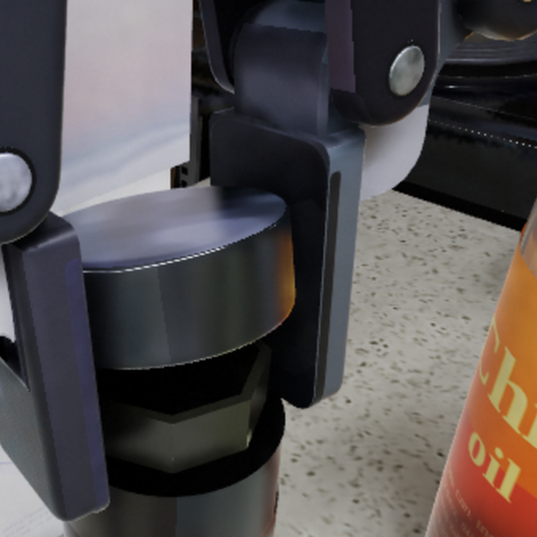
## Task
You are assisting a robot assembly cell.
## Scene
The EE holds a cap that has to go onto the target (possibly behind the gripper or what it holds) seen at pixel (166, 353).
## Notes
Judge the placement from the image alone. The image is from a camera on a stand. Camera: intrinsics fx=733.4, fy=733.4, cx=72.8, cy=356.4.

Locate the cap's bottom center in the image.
[163, 314]

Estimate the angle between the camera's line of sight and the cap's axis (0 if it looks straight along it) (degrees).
68

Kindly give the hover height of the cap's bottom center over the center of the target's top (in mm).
7

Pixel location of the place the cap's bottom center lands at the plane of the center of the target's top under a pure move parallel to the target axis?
[163, 354]

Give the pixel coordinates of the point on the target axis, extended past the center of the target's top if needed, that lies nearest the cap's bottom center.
[166, 313]

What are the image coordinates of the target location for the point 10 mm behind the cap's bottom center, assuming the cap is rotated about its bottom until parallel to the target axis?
[162, 245]

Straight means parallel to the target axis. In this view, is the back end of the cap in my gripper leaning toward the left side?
Yes

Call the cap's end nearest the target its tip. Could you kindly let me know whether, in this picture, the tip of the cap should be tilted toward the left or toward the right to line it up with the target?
The tip should be tilted toward the left.

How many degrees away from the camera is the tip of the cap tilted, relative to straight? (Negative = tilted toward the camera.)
-13°

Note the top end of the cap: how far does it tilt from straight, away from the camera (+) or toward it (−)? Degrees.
13°
